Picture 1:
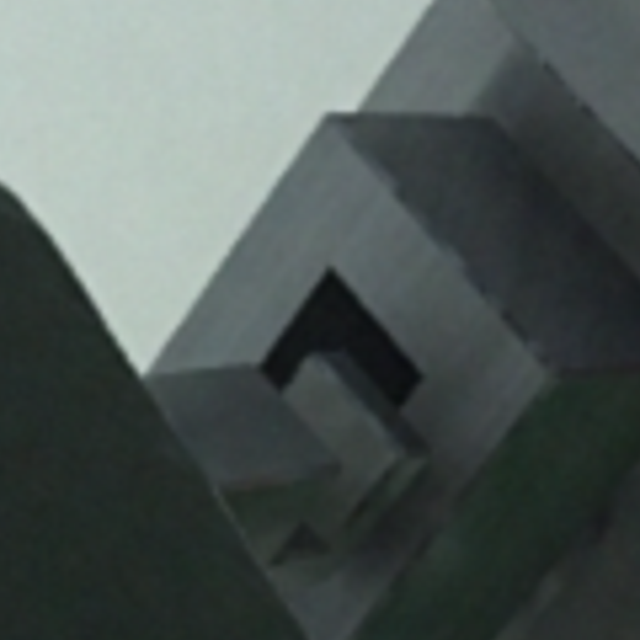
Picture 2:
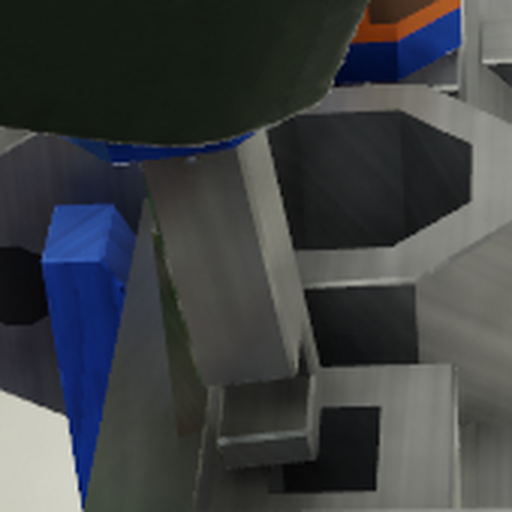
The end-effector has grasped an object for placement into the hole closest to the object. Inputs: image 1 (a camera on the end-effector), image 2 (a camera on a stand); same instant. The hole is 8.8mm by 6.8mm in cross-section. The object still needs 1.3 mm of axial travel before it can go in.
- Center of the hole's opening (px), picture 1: (322, 394)
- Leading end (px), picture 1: (335, 466)
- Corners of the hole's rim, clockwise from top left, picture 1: (330, 262), (426, 376), (315, 526), (224, 411)
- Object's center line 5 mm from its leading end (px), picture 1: (268, 478)
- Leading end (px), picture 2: (274, 424)
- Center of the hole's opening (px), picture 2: (325, 449)
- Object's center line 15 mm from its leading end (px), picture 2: (226, 237)
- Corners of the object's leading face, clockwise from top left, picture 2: (232, 388), (324, 378), (317, 463), (222, 472)
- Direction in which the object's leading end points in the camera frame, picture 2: [0.25, 0.72, 0.65]
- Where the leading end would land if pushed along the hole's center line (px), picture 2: (275, 441)
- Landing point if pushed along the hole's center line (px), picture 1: (355, 464)
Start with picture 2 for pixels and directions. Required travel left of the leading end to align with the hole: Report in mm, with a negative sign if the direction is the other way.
-3.1
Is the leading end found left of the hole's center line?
Yes
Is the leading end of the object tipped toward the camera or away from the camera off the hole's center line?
Away
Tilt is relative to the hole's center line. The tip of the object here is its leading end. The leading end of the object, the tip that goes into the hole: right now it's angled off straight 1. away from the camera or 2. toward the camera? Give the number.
1
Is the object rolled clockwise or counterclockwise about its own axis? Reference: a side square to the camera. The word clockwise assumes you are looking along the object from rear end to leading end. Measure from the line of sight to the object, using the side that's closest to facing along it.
Clockwise
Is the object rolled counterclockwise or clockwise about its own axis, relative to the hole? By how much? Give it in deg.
Clockwise, 0.4 degrees
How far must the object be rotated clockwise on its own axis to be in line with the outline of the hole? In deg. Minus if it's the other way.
-0.4
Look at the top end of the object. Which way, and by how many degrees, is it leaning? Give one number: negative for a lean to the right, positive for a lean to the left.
+6.5°
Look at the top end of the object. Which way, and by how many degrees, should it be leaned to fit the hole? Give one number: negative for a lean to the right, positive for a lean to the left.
-6.5°
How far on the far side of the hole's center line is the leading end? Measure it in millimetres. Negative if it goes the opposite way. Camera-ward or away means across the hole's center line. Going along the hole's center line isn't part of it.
+1.3
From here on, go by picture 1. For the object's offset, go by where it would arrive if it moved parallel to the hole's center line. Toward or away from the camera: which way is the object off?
Toward the camera
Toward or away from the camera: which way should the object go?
Away from the camera
